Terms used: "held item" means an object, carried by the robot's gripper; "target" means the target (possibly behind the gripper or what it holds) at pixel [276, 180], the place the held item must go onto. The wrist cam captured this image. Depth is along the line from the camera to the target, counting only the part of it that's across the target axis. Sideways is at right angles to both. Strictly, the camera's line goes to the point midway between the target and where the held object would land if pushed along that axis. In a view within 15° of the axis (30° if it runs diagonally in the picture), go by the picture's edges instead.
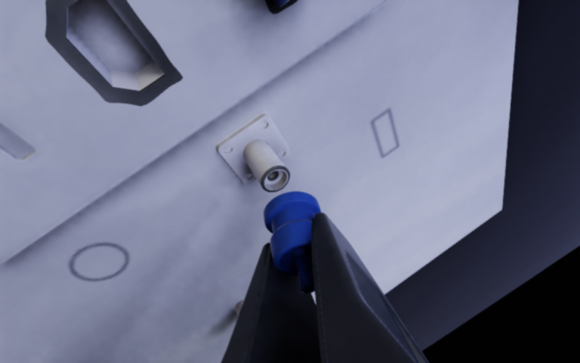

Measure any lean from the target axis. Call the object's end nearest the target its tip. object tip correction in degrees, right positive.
-16.1
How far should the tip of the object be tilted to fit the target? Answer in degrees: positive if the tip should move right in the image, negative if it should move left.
-16.1°
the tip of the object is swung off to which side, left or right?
right
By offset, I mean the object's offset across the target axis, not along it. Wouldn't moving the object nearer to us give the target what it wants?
Yes
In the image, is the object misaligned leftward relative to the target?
Yes
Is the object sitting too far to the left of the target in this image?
Yes
